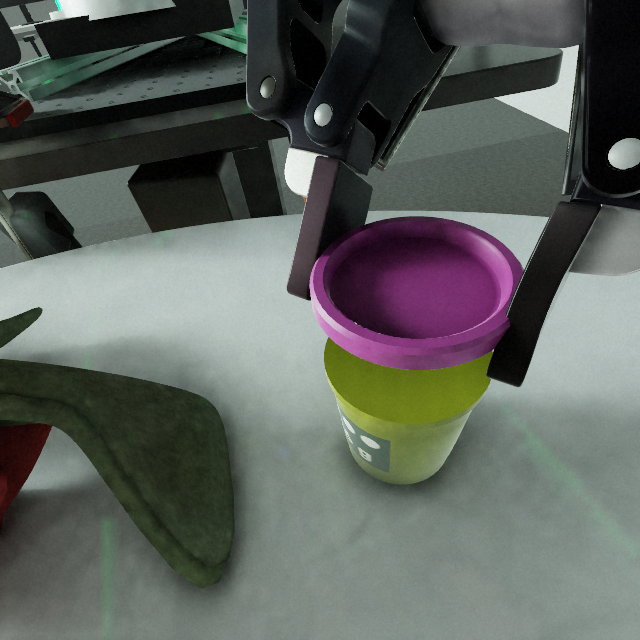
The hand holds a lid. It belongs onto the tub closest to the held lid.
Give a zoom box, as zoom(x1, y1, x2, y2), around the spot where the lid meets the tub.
zoom(240, 200, 580, 540)
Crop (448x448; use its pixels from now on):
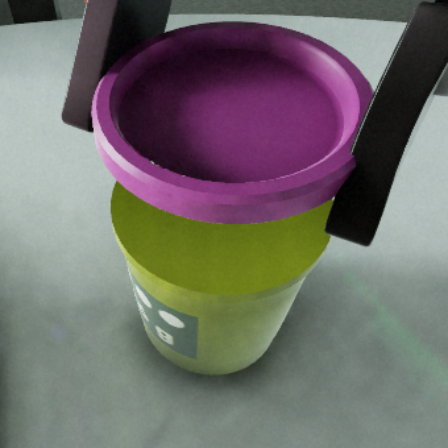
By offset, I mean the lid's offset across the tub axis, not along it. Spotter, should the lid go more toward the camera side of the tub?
Yes
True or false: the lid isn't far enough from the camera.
False
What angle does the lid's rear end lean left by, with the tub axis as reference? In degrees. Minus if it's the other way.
-1.0
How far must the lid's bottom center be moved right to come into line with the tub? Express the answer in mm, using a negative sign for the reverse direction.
-1
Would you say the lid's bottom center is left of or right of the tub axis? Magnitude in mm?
Right, 1 mm
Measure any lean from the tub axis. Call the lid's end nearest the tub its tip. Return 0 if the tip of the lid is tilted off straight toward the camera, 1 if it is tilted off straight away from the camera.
1
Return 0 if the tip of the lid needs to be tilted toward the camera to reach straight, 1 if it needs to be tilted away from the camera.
0
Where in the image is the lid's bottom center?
(225, 118)
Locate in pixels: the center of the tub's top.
(217, 198)
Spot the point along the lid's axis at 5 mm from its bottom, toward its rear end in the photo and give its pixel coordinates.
(226, 98)
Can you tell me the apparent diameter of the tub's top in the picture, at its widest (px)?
226 px
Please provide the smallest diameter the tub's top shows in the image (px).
167 px
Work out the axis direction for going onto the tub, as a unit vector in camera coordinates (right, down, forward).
[0.13, 0.72, 0.68]
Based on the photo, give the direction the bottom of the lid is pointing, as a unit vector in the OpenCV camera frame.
[0.12, 0.70, 0.71]
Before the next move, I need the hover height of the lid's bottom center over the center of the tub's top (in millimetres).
20 mm
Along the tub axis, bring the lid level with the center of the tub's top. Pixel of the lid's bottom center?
(222, 191)
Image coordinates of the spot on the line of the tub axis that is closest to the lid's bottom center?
(220, 125)
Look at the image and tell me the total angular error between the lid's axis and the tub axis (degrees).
1.9°
